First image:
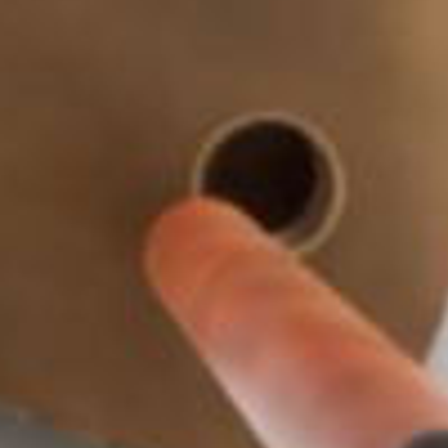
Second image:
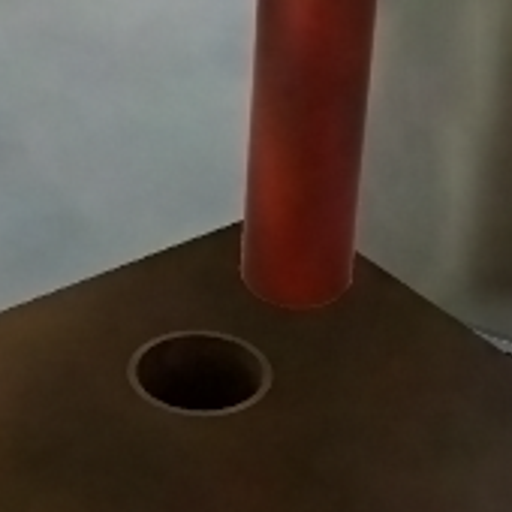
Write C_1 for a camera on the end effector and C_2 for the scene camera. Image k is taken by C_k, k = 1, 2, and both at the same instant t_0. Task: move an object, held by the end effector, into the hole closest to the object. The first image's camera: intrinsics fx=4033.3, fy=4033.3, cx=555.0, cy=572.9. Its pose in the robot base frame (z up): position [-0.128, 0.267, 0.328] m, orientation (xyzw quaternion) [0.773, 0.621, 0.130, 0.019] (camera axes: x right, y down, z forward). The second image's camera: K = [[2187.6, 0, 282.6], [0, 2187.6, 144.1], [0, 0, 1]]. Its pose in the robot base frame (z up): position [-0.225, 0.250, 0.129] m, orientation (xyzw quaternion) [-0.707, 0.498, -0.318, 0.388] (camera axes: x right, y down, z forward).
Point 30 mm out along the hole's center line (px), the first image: (316, 232)
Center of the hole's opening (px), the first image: (268, 188)
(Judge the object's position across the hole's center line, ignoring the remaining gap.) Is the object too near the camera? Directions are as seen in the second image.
No
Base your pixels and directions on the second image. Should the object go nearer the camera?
Yes
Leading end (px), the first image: (203, 257)
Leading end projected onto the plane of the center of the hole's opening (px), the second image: (288, 370)
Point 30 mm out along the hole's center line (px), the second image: (218, 32)
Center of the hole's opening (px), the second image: (200, 372)
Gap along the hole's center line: 9 mm
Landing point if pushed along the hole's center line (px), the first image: (192, 243)
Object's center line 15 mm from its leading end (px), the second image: (308, 110)
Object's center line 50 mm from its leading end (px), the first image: (271, 332)
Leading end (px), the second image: (295, 277)
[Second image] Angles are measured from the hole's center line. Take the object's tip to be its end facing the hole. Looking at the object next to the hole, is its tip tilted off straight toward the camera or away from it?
Its tip is tilted off away from the camera.
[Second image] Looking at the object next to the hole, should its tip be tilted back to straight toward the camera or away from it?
Its tip should be tilted back toward the camera.
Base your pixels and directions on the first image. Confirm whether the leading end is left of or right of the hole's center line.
Left
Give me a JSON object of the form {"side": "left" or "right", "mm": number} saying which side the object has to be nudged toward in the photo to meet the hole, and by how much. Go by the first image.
{"side": "right", "mm": 6}
